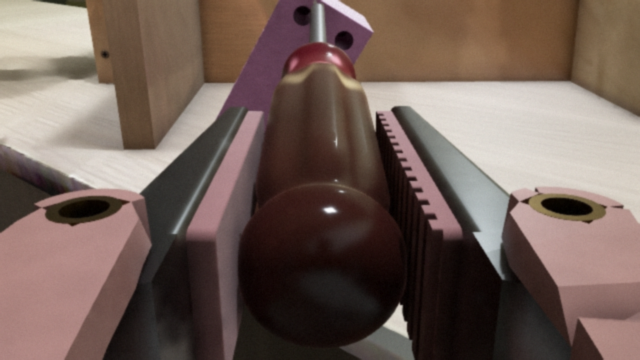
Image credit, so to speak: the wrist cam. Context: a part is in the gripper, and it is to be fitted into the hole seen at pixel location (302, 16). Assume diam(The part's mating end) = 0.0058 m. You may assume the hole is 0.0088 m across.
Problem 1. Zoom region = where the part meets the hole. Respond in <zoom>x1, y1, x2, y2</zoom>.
<zoom>250, 0, 350, 100</zoom>
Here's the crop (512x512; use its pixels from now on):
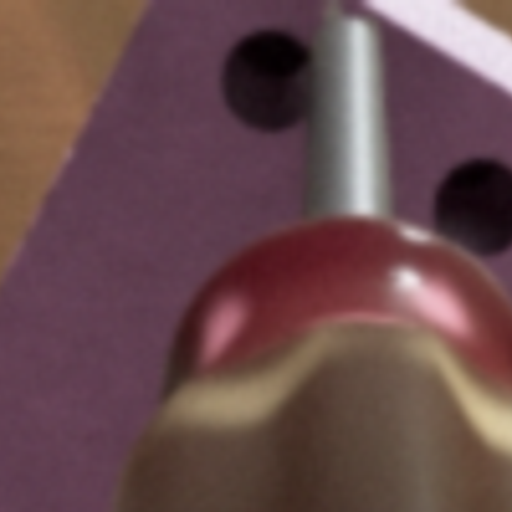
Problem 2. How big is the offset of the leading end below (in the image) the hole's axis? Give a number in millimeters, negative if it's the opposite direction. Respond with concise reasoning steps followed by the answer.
Leading end at (344, 31), hole at (270, 82)
Gap along the axis ≈ 14.8 mm
Pushed straight in, it lands at (343, 12)
Its miss has a component of 69.9 px up in the image
Scale that way ≈ 11.55 px/mm
Offset = 69.9 / 11.55 = 6.1 mm
Answer: -6.1
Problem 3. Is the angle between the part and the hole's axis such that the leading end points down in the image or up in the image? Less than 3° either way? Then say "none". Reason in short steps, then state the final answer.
Leading end at (344, 31)
50 mm back along its center line: (347, 168)
If it were straight, that would be at (349, 117)
The difference has a component of 51.2 px down in the image
At about 14.87 px/mm, that's 51.2 / 14.87 = 3.4 mm
Its back end leans asin(3.4 / 50) = 4° that way, so its leading end points up in the image
Answer: up
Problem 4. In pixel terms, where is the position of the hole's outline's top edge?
(269, 30)
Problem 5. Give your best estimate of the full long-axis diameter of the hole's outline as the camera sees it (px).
102 px
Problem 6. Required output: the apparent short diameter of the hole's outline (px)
97 px
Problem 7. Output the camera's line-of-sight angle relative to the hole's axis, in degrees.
7°
